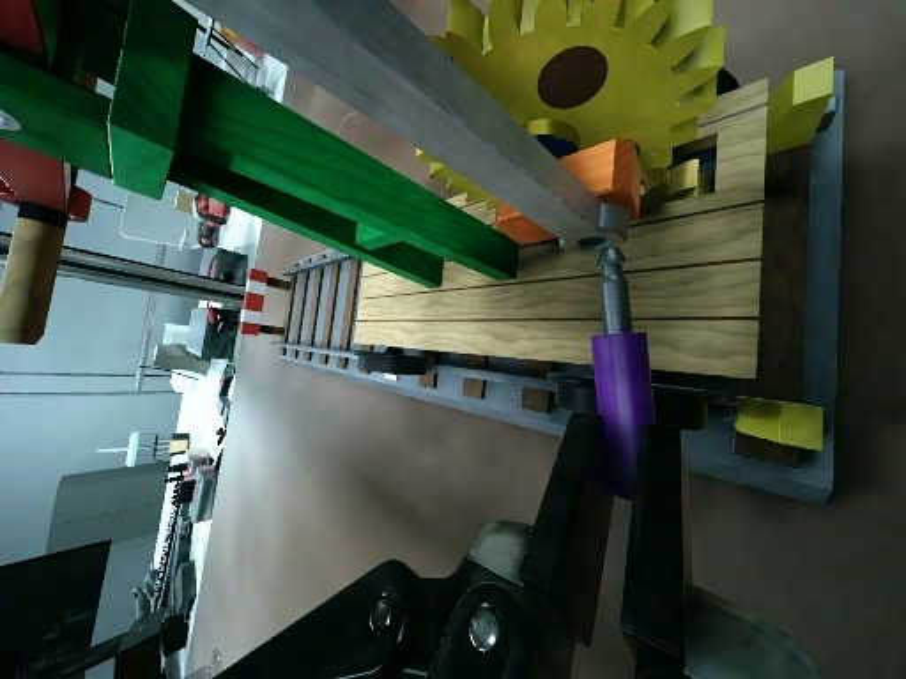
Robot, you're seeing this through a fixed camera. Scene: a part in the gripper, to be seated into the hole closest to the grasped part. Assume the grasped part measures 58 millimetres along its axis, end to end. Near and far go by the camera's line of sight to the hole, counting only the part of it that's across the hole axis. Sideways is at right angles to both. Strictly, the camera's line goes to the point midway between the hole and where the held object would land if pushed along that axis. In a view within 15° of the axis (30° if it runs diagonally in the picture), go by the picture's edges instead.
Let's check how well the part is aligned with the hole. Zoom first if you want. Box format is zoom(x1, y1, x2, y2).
zoom(520, 200, 710, 390)
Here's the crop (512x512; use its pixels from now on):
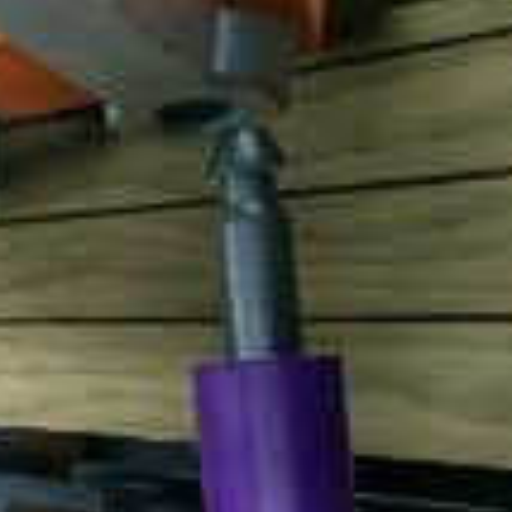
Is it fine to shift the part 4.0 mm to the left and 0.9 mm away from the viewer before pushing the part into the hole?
No. Swing the part's back end 9° to the left and 10° toward the viewer, pivoting on its leading end. Then make that move, and slide it straight in.
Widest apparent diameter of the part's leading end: 70 px
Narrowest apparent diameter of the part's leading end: 11 px
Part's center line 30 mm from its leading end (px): (275, 472)
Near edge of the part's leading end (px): (244, 128)
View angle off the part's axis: 79°
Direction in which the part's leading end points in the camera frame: [-0.11, -0.99, -0.03]
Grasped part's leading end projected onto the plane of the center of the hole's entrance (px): (244, 110)
